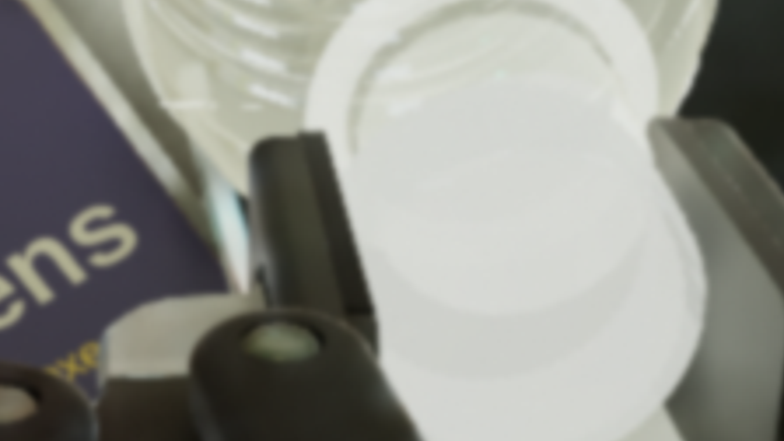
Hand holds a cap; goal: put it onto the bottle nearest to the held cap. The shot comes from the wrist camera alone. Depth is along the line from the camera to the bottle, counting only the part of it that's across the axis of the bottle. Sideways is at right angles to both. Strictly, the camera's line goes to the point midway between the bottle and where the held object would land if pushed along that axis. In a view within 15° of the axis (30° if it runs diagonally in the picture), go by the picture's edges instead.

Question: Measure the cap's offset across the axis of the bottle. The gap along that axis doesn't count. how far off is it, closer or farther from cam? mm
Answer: farther, 1.0 mm
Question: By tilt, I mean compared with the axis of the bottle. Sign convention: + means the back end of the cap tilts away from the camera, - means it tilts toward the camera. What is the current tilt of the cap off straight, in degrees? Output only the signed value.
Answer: -7
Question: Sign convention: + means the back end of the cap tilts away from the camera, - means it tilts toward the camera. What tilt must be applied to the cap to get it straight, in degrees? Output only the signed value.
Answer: +7
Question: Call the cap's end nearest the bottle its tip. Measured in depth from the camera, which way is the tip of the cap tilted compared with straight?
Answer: Away from the camera
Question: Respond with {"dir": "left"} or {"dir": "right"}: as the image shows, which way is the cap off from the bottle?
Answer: {"dir": "left"}
